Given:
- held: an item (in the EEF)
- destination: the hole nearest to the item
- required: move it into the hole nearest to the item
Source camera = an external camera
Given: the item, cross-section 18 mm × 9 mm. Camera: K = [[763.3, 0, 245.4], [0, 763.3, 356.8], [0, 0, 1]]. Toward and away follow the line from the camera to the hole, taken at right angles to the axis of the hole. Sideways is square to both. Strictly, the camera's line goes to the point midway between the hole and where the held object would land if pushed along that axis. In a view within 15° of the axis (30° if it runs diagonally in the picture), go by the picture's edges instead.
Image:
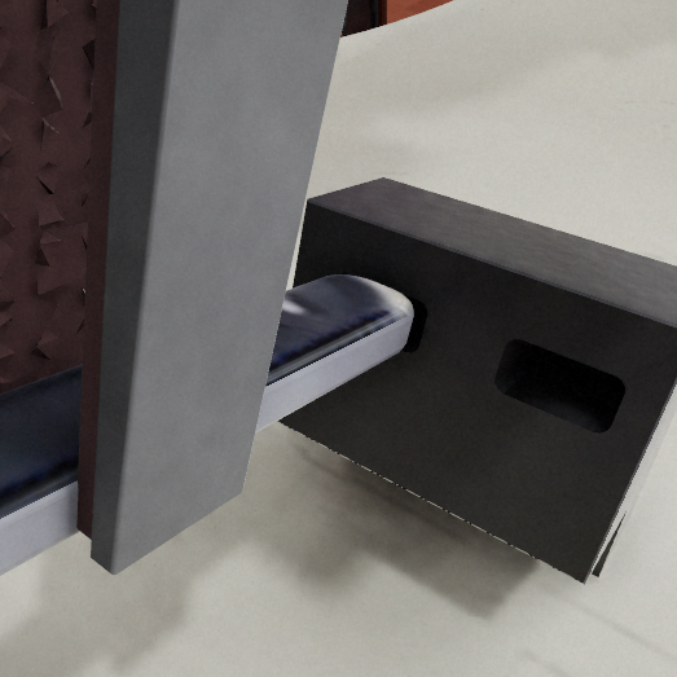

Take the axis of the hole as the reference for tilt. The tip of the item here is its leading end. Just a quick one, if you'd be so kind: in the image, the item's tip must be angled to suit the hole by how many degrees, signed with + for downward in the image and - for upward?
-2°
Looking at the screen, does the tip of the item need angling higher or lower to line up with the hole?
Higher
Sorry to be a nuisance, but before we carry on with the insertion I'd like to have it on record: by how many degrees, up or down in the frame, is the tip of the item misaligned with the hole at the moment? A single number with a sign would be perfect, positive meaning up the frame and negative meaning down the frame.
-2°
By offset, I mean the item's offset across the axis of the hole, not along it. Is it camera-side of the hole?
Yes.
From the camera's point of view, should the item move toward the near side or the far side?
Toward the far side.
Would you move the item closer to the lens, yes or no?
No
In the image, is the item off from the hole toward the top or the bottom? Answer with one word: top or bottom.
top
